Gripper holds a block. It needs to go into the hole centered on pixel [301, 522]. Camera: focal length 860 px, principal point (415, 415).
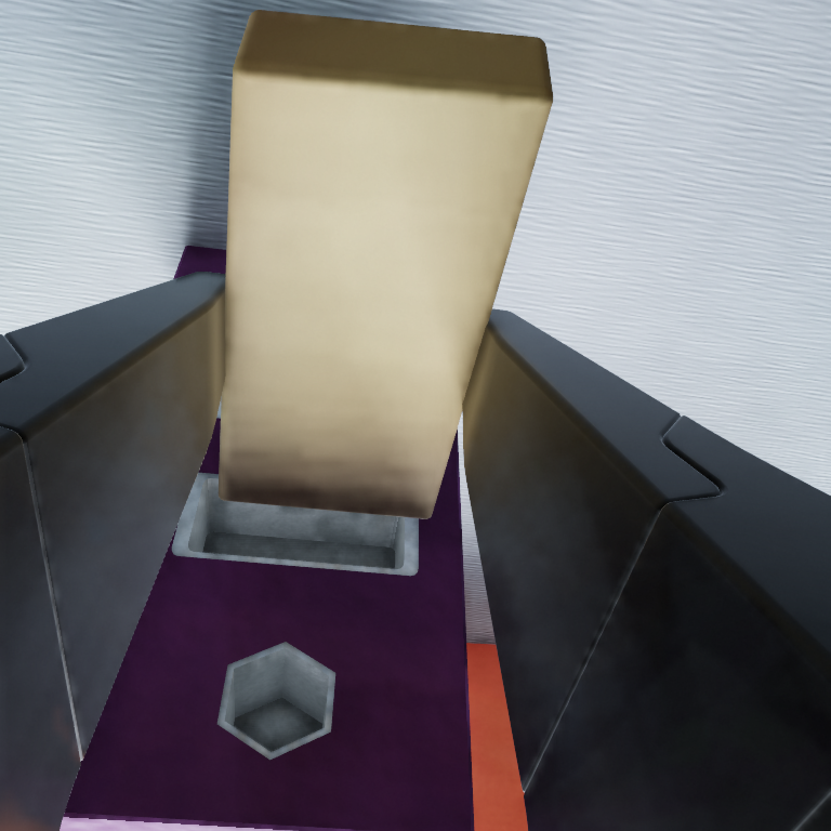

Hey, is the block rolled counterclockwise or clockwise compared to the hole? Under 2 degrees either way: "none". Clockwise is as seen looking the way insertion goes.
none
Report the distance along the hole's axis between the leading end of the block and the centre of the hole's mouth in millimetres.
24.8 mm
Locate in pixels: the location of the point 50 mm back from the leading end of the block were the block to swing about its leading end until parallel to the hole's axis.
(358, 176)
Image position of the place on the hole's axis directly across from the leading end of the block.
(308, 423)
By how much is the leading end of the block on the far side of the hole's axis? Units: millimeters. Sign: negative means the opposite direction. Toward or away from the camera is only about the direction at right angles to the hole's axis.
-12.1
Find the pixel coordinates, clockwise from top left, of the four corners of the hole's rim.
(204, 477), (405, 496), (403, 569), (186, 551)
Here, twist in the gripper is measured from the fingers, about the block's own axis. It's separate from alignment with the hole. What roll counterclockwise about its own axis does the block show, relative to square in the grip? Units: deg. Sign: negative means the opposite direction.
0
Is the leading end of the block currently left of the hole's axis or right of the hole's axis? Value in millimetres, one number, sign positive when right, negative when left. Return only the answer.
+3.9
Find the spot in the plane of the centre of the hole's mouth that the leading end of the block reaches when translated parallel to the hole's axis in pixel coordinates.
(319, 579)
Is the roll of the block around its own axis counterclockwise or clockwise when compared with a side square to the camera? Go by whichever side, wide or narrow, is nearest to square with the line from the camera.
clockwise
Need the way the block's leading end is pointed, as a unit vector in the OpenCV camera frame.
[-0.12, 0.63, 0.76]
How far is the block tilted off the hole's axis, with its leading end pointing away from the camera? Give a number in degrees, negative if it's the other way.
+7
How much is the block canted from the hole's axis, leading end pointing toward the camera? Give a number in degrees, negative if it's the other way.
-7
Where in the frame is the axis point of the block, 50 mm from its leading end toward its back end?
(351, 206)
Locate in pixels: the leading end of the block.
(328, 481)
